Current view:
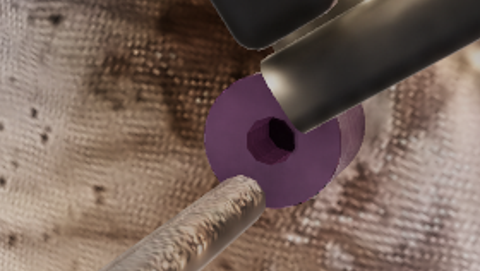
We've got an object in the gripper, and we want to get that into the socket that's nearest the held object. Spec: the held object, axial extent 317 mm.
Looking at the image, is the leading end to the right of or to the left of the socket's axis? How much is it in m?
Left, 0.0006 m
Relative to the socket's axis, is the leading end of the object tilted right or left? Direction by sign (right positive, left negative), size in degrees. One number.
+2
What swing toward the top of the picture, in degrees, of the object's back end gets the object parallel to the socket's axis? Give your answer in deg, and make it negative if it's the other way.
+3
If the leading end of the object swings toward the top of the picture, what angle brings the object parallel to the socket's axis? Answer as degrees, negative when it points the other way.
-3
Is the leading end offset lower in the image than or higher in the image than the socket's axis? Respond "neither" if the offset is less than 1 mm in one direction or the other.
Lower
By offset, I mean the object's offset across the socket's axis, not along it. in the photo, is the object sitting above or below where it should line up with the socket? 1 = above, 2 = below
2
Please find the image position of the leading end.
[243, 198]
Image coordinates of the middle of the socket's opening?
[270, 141]
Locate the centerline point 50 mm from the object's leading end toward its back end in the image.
[174, 253]
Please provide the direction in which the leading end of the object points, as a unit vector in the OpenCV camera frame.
[0.47, -0.13, 0.87]
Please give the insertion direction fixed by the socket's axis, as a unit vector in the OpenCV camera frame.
[0.44, -0.08, 0.89]
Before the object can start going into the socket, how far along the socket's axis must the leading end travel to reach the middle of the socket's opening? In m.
Unclear from nearly end-on: roughly 0.0040 to 0.0340 m. A side view would settle it.
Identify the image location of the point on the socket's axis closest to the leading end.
[246, 154]
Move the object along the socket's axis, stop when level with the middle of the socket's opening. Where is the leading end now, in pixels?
[267, 181]
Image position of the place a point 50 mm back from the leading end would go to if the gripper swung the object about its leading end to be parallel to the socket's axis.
[182, 242]
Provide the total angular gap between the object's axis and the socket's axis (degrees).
3°
